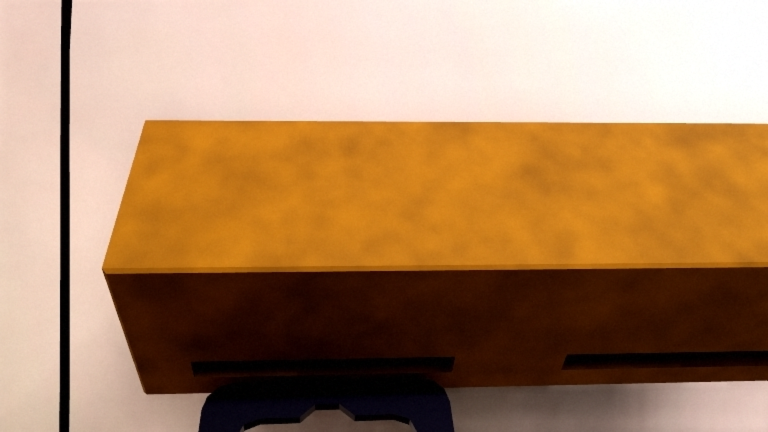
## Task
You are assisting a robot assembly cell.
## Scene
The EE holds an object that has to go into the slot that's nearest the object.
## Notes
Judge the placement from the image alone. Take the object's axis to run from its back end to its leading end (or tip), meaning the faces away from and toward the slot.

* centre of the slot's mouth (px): [324, 367]
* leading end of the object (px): [327, 382]
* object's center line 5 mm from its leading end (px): [327, 408]
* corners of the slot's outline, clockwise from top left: [190, 361], [455, 356], [451, 372], [194, 377]
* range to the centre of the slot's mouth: 12.5 cm
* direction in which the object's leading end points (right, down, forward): [-0.06, -0.69, 0.72]
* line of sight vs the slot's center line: 56°
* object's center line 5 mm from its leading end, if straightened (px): [327, 408]
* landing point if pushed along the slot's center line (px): [327, 378]
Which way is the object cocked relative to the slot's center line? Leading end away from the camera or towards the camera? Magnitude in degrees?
away, 1°
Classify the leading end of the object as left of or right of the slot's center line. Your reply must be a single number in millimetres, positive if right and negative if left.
0.4
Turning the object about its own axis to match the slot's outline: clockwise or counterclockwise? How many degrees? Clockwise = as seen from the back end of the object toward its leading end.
clockwise, 1°
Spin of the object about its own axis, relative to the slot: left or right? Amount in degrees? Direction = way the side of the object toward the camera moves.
left, 1°
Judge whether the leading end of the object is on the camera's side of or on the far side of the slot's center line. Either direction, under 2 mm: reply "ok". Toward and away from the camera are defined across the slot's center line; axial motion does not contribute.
far side
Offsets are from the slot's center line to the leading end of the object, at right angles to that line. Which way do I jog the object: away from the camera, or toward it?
toward
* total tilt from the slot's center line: 1°
